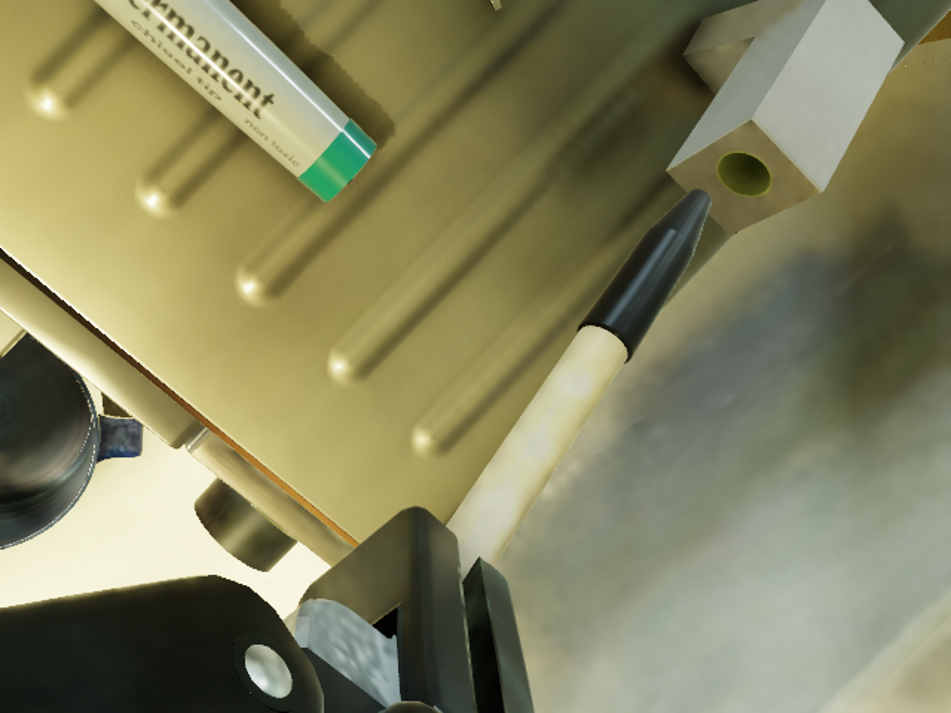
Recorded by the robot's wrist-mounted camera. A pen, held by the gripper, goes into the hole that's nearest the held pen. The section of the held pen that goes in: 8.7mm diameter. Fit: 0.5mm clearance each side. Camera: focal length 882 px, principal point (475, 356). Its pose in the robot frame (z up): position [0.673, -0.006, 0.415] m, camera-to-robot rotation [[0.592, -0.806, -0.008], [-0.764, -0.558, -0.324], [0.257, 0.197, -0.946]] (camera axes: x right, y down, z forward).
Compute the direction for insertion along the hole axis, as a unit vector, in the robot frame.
[0.90, -0.13, -0.42]
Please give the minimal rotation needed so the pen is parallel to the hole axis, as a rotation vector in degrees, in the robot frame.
[0, 0, 1]
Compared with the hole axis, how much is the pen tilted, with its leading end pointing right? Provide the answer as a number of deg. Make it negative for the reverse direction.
1
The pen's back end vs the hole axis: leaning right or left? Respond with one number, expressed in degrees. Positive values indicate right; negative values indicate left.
-1
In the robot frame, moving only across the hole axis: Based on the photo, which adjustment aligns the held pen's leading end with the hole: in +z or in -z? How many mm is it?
3.8 mm -z
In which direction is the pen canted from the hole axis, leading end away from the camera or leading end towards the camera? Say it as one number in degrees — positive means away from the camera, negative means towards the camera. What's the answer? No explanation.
1
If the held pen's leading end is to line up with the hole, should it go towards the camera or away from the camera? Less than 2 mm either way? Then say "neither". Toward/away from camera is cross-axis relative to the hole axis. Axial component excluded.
Away
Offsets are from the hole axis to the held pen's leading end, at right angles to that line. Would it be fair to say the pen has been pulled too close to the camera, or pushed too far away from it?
pulled
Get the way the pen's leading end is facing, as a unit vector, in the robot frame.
[0.89, -0.15, -0.42]
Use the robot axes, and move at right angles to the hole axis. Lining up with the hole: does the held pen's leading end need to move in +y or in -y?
-y
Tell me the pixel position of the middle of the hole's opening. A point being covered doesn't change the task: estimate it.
(743, 174)
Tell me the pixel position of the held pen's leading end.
(700, 197)
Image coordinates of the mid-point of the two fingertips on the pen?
(407, 588)
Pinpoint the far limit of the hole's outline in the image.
(733, 190)
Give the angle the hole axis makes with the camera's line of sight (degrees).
46
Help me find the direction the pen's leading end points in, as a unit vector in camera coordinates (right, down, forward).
[0.54, -0.72, 0.44]
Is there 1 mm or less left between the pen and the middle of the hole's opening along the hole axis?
No
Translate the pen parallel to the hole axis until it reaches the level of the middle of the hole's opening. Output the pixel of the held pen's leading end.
(739, 136)
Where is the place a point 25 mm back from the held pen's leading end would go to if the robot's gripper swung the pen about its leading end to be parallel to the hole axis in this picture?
(631, 306)
